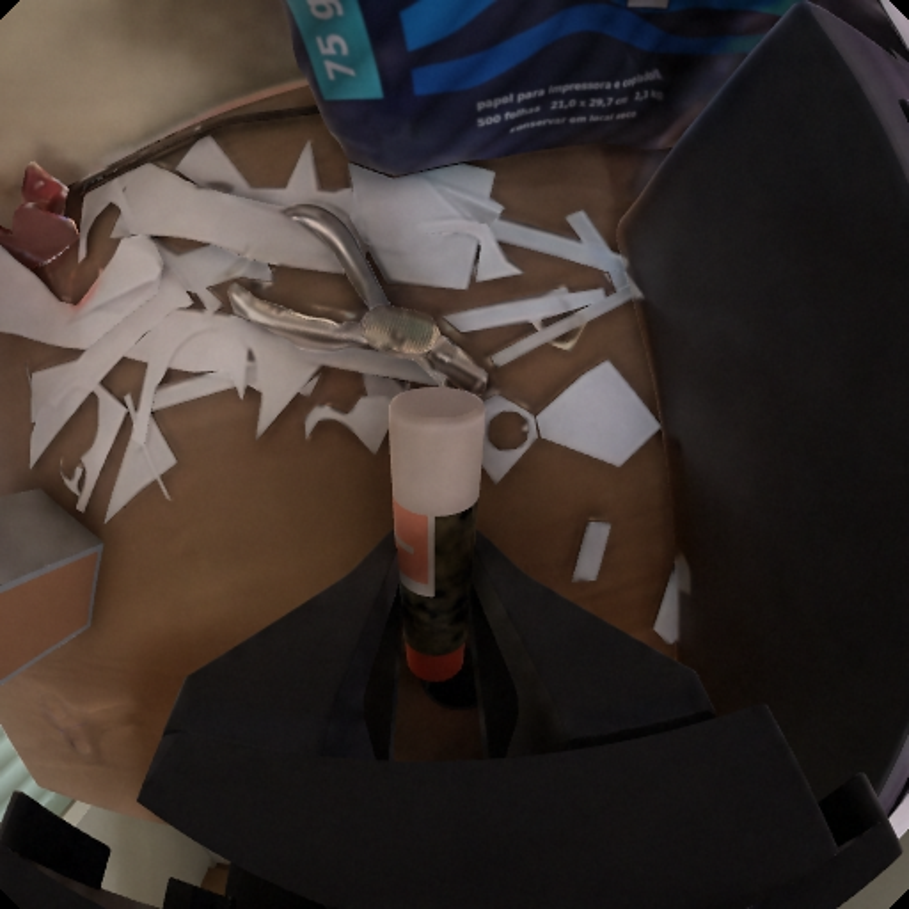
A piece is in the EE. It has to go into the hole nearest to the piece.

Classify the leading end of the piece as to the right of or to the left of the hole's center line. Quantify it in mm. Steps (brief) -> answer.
Leading end at [435, 660], hole at [458, 677]
Gap along the axis ≈ 0.9 mm
Pushed straight in, it lands at [435, 661]
Its miss has a component of 24.3 px to the left
Scale that way ≈ 3.35 px/mm
Offset = 24.3 / 3.35 = 7.3 mm
Answer: 7.3 mm left
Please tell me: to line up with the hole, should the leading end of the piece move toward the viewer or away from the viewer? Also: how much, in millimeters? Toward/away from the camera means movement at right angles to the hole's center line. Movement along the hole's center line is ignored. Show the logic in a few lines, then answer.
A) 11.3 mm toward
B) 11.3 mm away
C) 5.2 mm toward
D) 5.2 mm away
Leading end at [435, 660], hole at [458, 677]
Gap along the axis ≈ 0.9 mm
Pushed straight in, it lands at [435, 661]
Its miss has a component of 14.6 px away from the viewer
Scale that way ≈ 2.81 px/mm
Offset = 14.6 / 2.81 = 5.2 mm
Answer: C
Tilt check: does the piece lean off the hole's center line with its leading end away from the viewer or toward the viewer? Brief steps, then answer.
Leading end at [435, 660]
50 mm back along its center line: [435, 534]
If it were straight, that would be at [435, 544]
The difference has a component of 10.4 px away from the viewer
At about 3.1 px/mm, that's 10.4 / 3.1 = 3.4 mm
Its rear end leans asin(3.4 / 50) = 4° that way, so its leading end points toward the viewer
Answer: Toward
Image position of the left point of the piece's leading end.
[407, 658]
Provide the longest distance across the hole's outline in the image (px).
69
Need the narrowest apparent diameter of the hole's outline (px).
58
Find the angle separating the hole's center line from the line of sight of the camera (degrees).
28
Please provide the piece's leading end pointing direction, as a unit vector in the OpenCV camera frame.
[-0.03, 0.88, 0.48]
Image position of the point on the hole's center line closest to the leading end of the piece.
[459, 675]
